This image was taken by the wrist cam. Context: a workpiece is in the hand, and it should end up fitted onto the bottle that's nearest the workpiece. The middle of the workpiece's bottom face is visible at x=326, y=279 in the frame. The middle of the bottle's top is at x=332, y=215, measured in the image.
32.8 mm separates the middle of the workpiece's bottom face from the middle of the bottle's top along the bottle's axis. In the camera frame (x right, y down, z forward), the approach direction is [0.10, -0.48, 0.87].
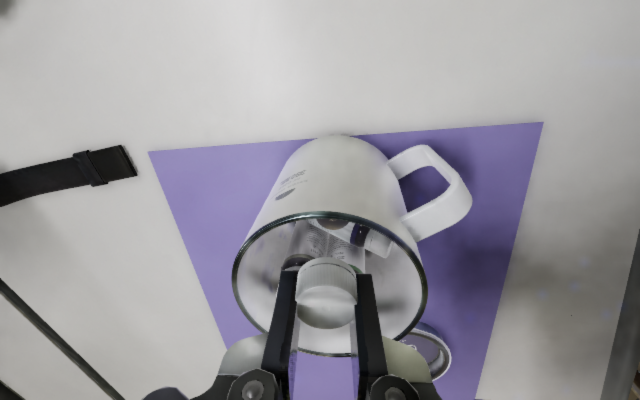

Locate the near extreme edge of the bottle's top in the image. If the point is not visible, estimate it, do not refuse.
x=334, y=199

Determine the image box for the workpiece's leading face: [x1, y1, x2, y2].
[297, 256, 356, 299]

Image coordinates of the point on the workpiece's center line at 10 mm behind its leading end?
x=326, y=300

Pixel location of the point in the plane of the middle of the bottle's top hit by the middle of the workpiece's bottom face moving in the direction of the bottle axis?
x=332, y=228

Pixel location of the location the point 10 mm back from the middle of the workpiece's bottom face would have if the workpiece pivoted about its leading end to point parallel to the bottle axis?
x=324, y=300

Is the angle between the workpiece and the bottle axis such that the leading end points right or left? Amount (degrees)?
4° left

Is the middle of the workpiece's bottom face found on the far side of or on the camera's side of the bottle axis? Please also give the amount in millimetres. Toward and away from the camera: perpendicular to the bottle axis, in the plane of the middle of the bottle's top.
7.0 mm to the far side

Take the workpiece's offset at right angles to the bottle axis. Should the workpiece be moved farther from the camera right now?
No
